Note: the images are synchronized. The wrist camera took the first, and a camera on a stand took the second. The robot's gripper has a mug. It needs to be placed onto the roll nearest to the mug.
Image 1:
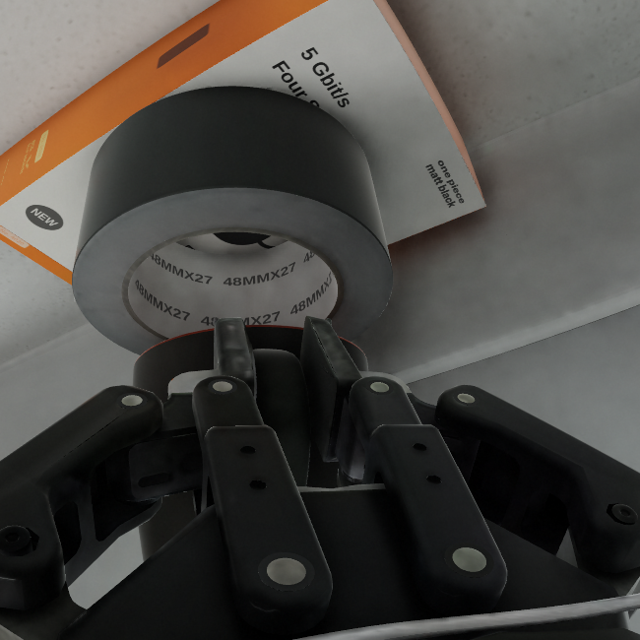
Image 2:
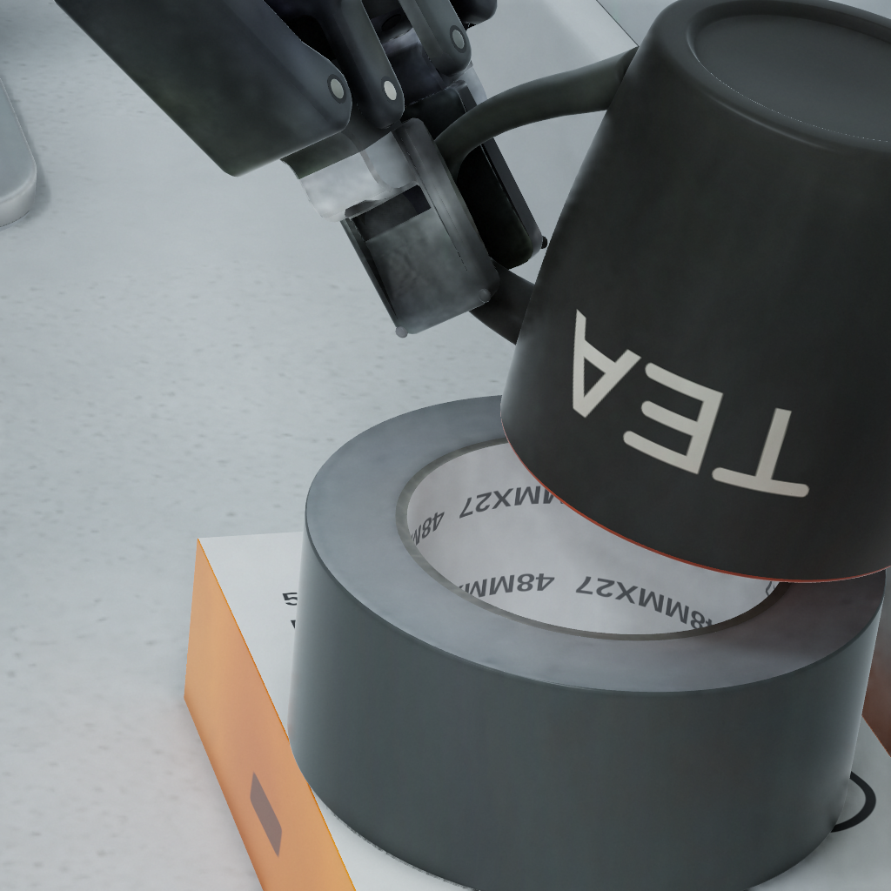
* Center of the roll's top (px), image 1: (232, 299)
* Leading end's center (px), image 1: (250, 371)
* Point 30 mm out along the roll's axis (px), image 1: (233, 373)
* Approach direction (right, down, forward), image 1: [0.05, -0.85, 0.52]
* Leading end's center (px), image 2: (715, 458)
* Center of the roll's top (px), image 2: (596, 531)
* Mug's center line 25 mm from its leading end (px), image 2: (749, 350)
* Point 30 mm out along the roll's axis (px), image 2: (615, 399)
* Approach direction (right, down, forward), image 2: [-0.10, 0.87, 0.48]
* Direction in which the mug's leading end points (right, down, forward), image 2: [-0.22, 0.84, 0.49]
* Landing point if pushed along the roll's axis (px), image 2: (702, 541)
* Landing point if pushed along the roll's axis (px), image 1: (249, 328)
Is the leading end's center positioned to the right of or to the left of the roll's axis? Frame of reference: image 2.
Right
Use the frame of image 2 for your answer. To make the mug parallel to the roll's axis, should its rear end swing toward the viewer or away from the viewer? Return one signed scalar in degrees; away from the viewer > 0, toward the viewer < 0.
1
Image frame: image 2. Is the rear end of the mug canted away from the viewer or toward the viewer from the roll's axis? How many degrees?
1 degree toward
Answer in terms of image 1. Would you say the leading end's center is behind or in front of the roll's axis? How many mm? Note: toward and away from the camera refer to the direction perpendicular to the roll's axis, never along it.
20.5 mm behind
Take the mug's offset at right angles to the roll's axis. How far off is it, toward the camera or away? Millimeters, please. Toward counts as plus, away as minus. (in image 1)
-20.5 mm
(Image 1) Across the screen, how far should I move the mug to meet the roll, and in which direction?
6.0 mm to the left
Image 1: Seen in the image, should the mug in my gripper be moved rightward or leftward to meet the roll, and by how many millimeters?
Leftward, 6.0 mm
